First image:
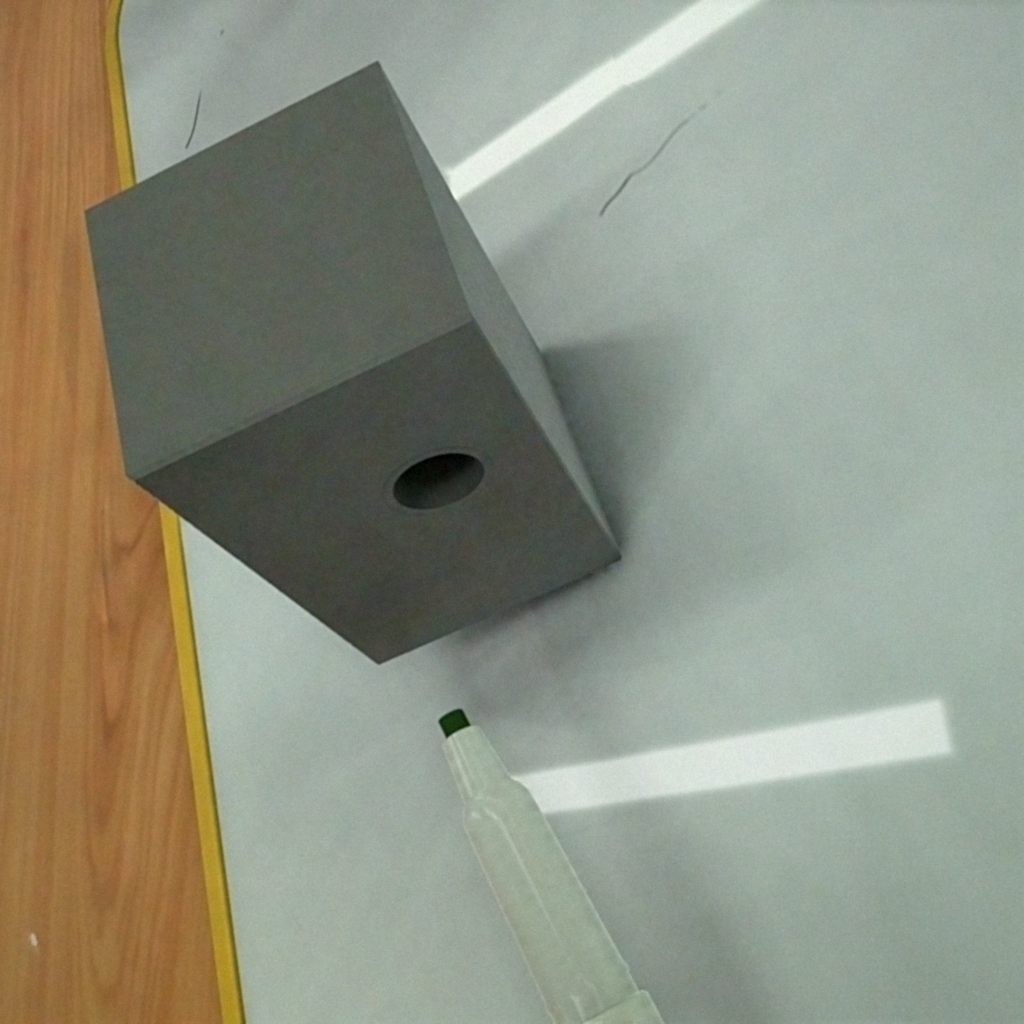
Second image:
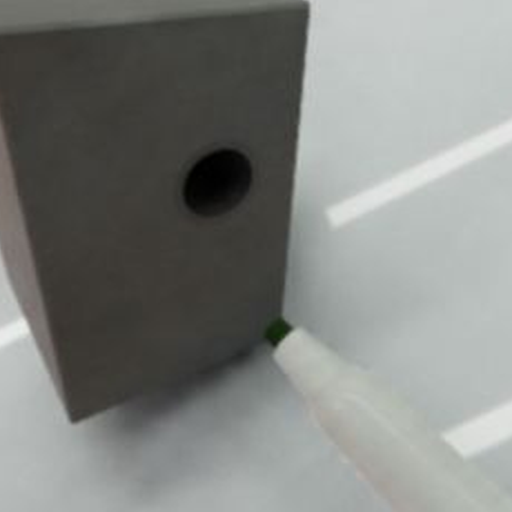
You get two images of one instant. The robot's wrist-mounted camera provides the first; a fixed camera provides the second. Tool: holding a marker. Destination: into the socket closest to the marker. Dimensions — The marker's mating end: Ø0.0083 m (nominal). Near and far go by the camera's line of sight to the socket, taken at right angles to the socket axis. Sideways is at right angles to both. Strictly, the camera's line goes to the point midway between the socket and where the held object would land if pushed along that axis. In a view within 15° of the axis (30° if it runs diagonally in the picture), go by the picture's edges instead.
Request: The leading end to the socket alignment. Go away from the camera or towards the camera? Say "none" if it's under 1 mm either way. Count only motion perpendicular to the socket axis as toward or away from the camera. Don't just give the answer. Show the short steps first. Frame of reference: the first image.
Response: The first image: leading end at (450, 715), socket at (438, 482)
The second image: leading end at (274, 328), socket at (218, 184)
Let g be the gap along the axis, d the offset away from the first image's camera, and s the offset to the right in the first image
s ≈ -6.2 mm
In the first image it looks 23.7 mm out along the axis: 0.84 g + 0.54 d + 0.01 s = 23.7
In the second image it looks -6.8 mm across the axis (right is positive): -0.78 d + 0.62 s = -6.8
Solving: g = 25.9 mm, d = 3.8 mm
Answer: Towards
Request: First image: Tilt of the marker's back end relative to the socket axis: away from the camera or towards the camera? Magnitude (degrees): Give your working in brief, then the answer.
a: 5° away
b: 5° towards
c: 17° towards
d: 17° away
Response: If it were straight, the marker would be seen about 68° from end-on
It's seen about 73° from end-on
Its back end leans 73 - 68 = 5° away from the camera, so its leading end points towards the camera
Answer: a
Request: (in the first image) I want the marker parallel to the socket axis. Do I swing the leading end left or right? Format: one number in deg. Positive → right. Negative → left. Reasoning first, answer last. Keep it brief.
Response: Leading end at (450, 715)
30 mm back along its center line: (587, 988)
If it were straight, that would be at (535, 1008)
The difference has a component of 55.6 px right
At about 10.73 px/mm, that's 55.6 / 10.73 = 5.2 mm
Its back end leans asin(5.2 / 30) = 10° that way, so its leading end points left
Answer: +10
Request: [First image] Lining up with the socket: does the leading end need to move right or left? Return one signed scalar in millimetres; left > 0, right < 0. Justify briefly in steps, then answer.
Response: Leading end at (450, 715), socket at (438, 482)
Gap along the axis ≈ 25.9 mm
Pushed straight in, it lands at (392, 514)
Its miss has a component of 54.2 px left
Scale that way ≈ 8.75 px/mm
Offset = 54.2 / 8.75 = 6.2 mm
Answer: -6.2
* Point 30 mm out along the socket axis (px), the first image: (515, 720)
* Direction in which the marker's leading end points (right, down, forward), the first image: [-0.45, -0.79, 0.41]
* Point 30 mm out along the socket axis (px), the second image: (350, 315)
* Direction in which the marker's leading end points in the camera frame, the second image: [-0.68, -0.57, 0.46]
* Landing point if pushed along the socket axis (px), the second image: (173, 209)
